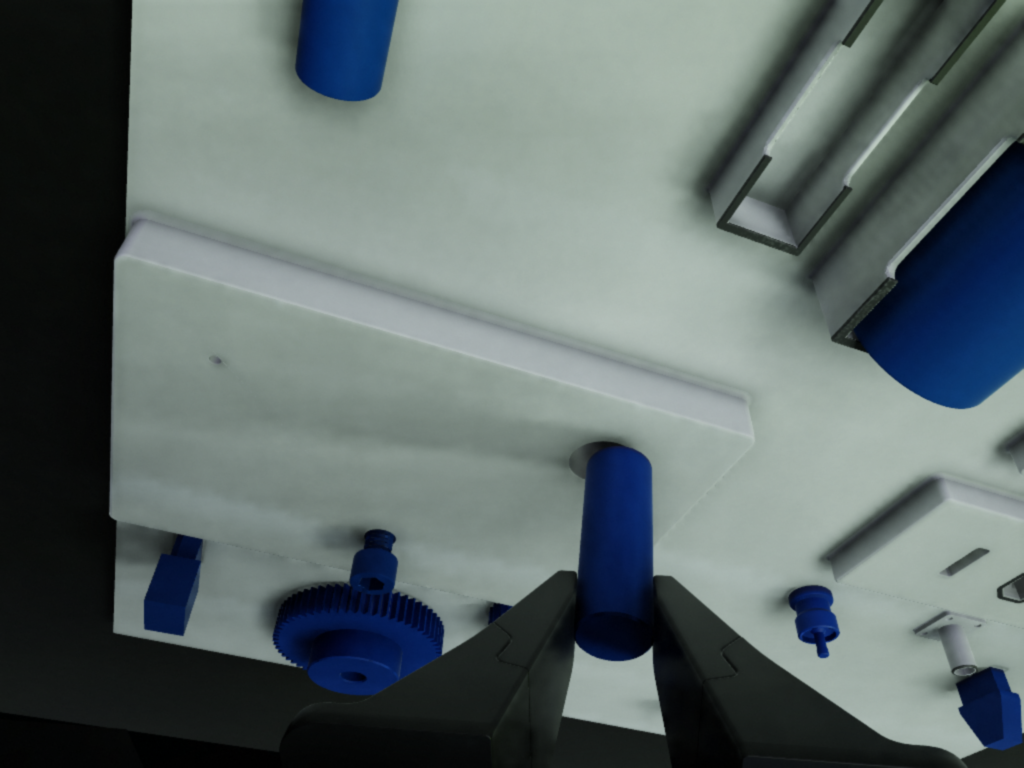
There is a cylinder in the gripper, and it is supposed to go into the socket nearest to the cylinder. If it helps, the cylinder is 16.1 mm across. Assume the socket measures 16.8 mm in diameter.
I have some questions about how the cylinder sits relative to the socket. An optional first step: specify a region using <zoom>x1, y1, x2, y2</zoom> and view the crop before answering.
<zoom>390, 360, 770, 740</zoom>
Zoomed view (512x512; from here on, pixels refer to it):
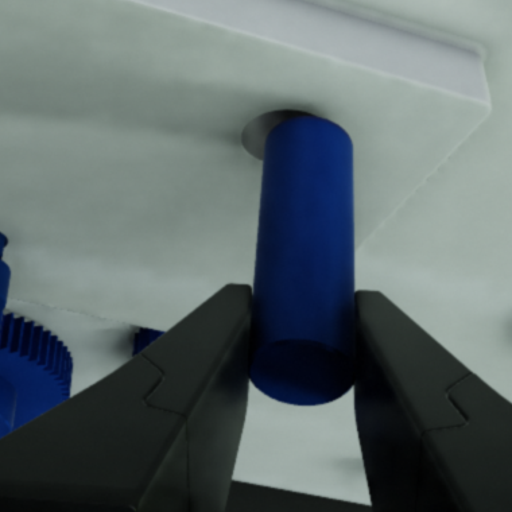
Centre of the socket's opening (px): (285, 138)
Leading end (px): (308, 146)
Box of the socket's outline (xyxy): [241, 110, 330, 164]
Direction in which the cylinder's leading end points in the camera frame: [0.13, -0.61, 0.78]
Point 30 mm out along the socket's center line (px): (292, 279)
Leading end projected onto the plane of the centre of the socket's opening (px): (307, 126)
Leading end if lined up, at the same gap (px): (286, 158)
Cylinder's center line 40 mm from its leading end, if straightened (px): (321, 349)
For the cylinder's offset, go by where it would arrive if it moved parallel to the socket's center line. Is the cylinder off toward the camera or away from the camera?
toward the camera
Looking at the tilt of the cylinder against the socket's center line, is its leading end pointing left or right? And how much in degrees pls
Right, 4°
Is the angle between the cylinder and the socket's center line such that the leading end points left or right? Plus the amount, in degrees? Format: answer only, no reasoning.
Right, 4°
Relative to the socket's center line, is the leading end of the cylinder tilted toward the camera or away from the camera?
Away
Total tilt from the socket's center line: 11°
